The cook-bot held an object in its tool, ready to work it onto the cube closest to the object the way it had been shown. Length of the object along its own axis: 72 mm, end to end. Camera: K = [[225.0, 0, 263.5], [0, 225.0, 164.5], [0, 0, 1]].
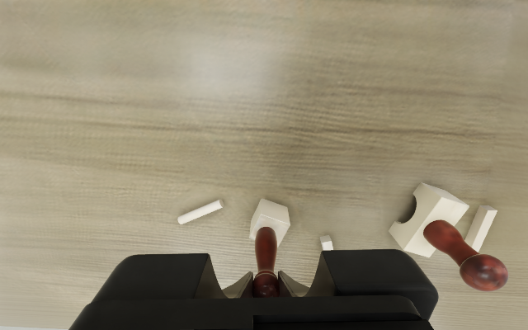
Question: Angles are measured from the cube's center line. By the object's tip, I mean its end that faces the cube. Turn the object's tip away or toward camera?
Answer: toward
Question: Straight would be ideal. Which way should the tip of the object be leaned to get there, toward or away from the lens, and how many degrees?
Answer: Toward the lens, 8.7°
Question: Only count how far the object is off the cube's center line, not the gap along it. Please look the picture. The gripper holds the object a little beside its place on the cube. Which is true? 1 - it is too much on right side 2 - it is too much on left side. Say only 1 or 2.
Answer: 2
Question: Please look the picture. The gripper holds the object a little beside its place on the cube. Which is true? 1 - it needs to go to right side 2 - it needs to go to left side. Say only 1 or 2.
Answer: 1
